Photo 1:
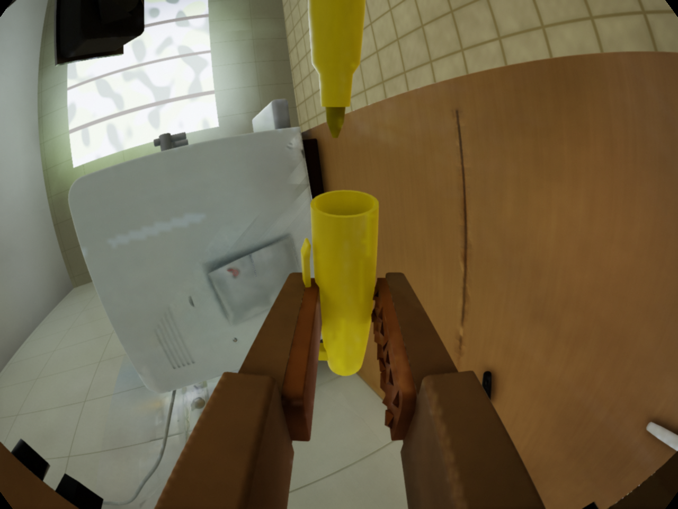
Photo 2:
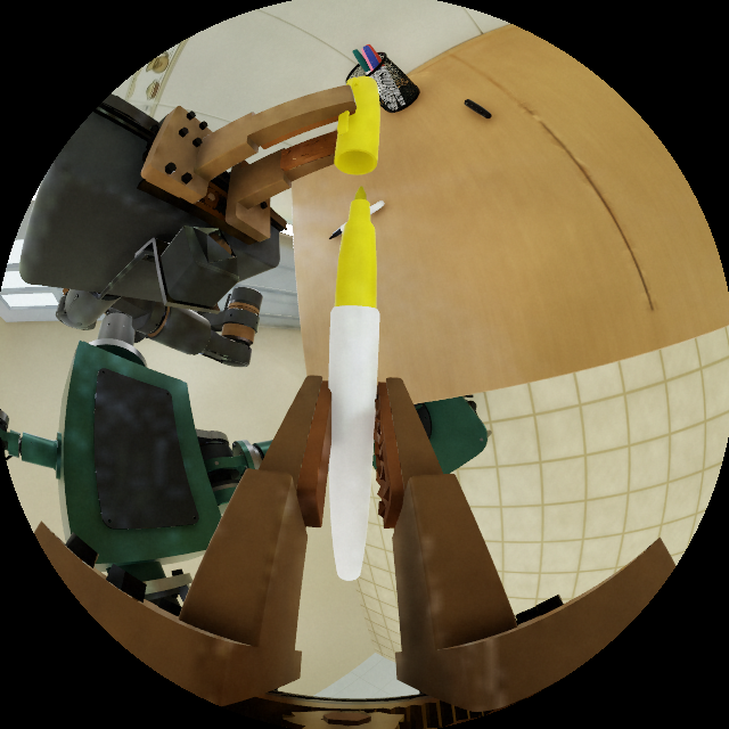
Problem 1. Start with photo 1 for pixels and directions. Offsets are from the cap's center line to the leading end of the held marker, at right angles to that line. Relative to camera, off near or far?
Far
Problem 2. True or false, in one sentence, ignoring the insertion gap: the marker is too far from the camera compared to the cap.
True, it is too far from the camera.
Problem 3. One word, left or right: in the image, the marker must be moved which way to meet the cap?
right
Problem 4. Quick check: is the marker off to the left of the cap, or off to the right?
It's off to the left.
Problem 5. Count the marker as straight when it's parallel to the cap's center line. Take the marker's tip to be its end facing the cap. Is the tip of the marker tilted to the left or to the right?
The tip is tilted to the left.
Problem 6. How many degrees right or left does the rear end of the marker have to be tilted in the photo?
2° left.
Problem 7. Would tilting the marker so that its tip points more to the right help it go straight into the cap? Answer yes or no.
yes
